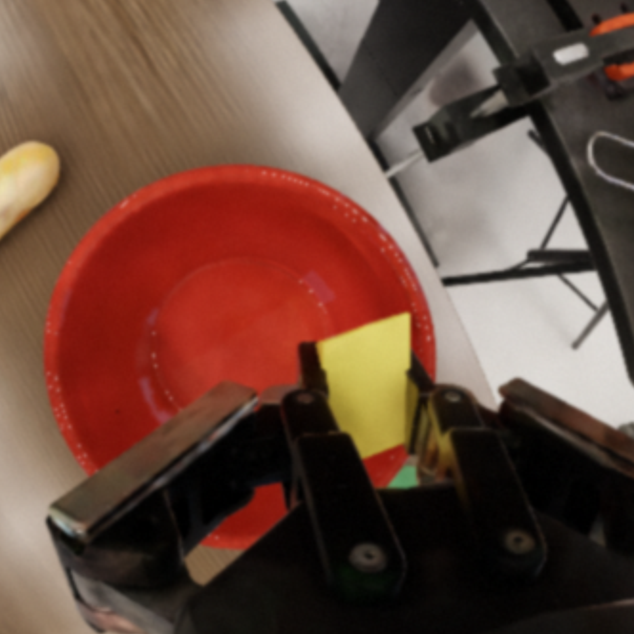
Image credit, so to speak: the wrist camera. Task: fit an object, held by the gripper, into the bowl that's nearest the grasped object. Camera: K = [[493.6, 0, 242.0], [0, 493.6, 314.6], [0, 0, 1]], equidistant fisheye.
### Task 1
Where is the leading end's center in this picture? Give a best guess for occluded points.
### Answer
x=344, y=385
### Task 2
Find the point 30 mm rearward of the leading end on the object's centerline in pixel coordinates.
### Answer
x=359, y=392
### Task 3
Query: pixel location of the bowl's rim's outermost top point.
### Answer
x=232, y=180
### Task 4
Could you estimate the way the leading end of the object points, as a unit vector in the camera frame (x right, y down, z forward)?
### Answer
[0.05, 0.07, 1.00]
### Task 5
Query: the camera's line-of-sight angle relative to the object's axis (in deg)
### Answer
10 deg
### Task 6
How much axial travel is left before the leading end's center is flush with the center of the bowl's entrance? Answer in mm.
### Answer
Hard to tell when looking along the axis: probably 0 to 15 mm. A side view would help.
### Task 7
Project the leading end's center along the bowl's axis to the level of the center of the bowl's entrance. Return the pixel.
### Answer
x=341, y=380
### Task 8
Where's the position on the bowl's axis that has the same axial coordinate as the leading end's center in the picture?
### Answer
x=231, y=380
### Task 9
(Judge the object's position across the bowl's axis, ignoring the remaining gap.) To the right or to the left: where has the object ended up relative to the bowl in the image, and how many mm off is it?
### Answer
To the right, 41.8 mm
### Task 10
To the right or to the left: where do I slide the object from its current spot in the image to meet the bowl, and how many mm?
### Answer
To the left, 41.8 mm
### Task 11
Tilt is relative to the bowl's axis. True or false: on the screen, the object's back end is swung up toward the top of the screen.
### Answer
True
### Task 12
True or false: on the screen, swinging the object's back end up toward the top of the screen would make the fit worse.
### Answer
True
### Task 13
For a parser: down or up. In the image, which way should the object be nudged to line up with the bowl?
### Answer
up
